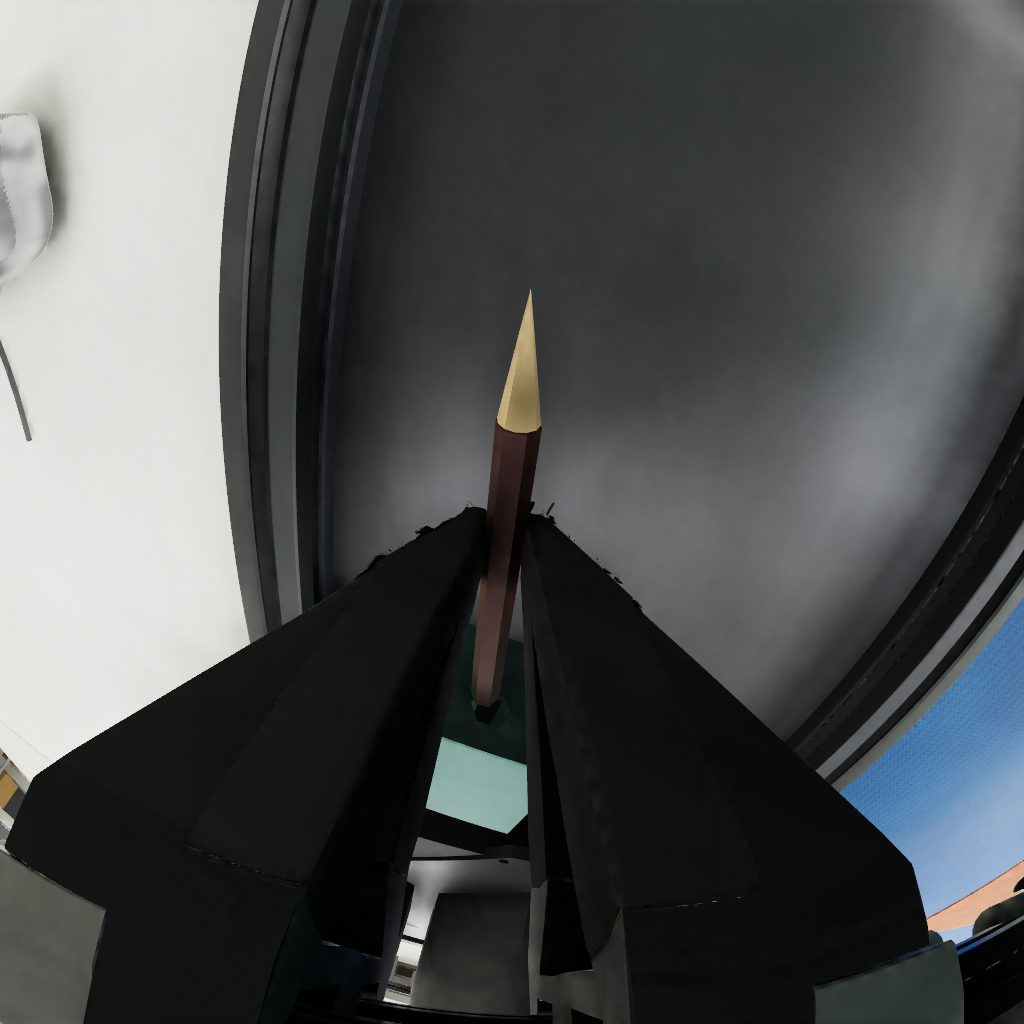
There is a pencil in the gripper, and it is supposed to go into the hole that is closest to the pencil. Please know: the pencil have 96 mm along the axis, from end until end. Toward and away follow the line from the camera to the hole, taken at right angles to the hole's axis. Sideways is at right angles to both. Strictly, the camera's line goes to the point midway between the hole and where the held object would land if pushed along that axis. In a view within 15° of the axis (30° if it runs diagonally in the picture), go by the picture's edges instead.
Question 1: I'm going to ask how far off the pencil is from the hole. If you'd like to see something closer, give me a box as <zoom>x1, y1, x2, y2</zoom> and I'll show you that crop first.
<zoom>410, 590, 560, 740</zoom>
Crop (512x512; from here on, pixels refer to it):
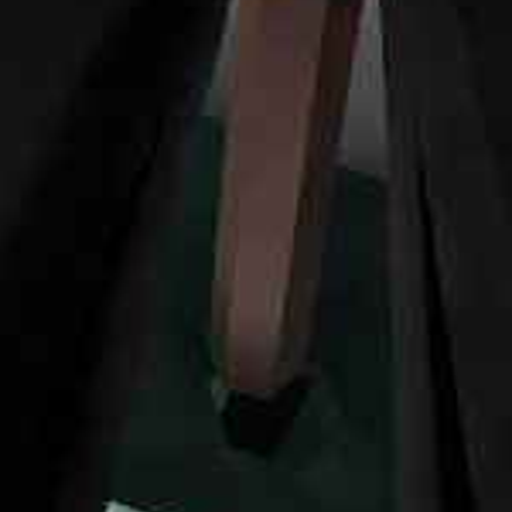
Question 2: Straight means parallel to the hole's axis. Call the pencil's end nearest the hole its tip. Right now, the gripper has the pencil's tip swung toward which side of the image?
Right
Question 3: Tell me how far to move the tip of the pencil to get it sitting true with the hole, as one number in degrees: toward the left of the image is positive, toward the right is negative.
10°
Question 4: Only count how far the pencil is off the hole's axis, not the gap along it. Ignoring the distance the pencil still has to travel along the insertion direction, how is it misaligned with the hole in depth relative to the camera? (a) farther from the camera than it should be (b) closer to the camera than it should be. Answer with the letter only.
a
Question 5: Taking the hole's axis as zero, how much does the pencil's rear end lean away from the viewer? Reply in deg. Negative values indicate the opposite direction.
-9
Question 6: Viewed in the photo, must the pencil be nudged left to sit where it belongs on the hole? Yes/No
No
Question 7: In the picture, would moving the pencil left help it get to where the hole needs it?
No
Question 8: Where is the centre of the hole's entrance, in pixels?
(277, 406)
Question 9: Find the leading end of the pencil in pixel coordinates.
(255, 361)
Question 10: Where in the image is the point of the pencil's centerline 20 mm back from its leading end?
(276, 204)
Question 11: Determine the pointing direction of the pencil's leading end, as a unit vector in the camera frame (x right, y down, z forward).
[-0.11, 0.77, 0.63]
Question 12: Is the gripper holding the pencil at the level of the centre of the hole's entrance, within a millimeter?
Yes
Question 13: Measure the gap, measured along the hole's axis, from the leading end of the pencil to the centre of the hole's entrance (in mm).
0.7
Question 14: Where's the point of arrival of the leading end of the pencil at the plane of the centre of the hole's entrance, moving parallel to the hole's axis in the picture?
(252, 366)
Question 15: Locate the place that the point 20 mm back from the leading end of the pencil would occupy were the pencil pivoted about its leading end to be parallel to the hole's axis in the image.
(341, 194)
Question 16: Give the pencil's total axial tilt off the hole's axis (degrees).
13
